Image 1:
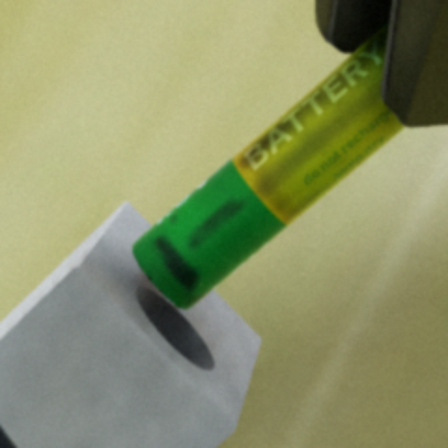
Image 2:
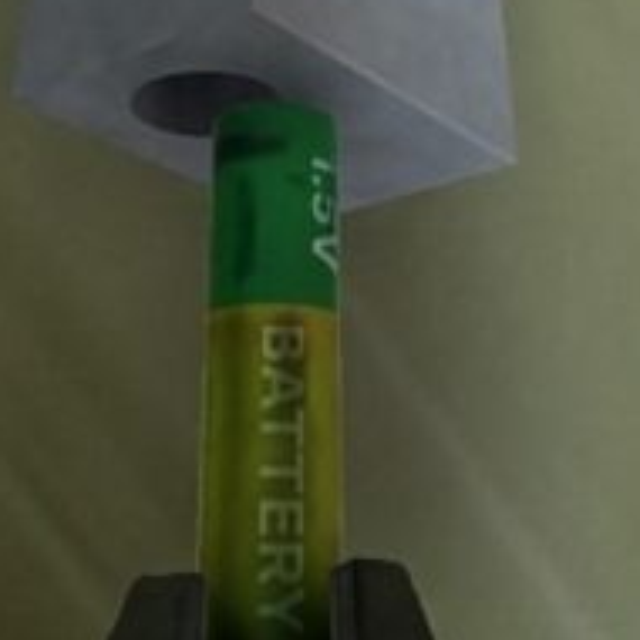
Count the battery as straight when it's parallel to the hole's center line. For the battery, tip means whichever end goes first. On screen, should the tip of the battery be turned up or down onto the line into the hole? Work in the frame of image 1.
down
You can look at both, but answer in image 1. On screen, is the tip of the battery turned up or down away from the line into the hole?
up
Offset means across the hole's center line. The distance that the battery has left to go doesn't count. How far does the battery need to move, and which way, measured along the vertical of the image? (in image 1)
6 mm toward the bottom
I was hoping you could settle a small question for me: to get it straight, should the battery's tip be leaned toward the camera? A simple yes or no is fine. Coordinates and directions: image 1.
No
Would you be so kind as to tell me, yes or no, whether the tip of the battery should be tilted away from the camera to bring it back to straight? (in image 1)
Yes
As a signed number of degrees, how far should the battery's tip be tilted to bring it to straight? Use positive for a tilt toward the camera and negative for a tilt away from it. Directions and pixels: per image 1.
-3°
